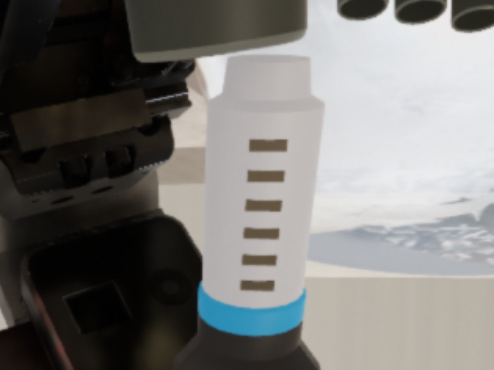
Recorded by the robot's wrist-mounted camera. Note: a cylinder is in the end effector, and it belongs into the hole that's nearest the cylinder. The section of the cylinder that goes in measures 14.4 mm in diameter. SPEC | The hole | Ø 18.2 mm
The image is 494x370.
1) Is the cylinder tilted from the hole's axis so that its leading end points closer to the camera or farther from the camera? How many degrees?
Closer, 1 degree
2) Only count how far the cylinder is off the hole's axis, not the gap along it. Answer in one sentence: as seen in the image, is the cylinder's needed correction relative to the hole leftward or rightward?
Its needed correction is leftward.
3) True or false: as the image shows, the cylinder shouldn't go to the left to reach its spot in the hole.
False
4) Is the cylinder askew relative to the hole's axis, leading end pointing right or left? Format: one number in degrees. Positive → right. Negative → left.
8
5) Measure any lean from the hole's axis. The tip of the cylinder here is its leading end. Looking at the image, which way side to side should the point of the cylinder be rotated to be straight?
Left
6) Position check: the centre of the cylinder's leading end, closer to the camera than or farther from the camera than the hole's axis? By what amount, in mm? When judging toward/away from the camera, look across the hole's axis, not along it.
Hard to tell from this view: probably between 9.0 mm closer and 2.0 mm farther. A closer look or another angle would help.
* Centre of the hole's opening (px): [219, 48]
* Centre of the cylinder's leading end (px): [268, 58]
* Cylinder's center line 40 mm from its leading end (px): [248, 345]
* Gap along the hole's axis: 1.8 mm
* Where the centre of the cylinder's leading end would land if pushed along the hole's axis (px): [268, 41]
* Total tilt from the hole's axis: 8 degrees
